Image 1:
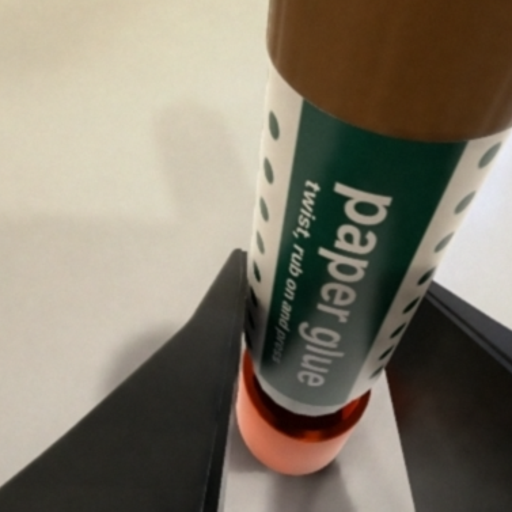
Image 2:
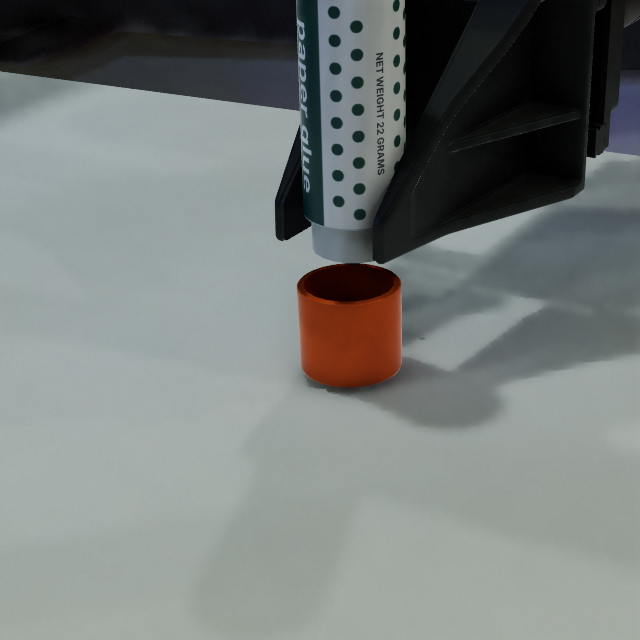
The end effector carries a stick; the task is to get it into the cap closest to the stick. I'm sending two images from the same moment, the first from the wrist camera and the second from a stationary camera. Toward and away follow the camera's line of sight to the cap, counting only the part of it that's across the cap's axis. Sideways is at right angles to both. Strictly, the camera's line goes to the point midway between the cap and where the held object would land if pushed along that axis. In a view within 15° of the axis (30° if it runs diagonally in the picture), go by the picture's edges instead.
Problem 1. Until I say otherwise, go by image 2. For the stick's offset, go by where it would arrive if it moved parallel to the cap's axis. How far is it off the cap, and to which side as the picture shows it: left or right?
2.0 mm to the right
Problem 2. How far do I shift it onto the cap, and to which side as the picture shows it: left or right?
2.0 mm to the left
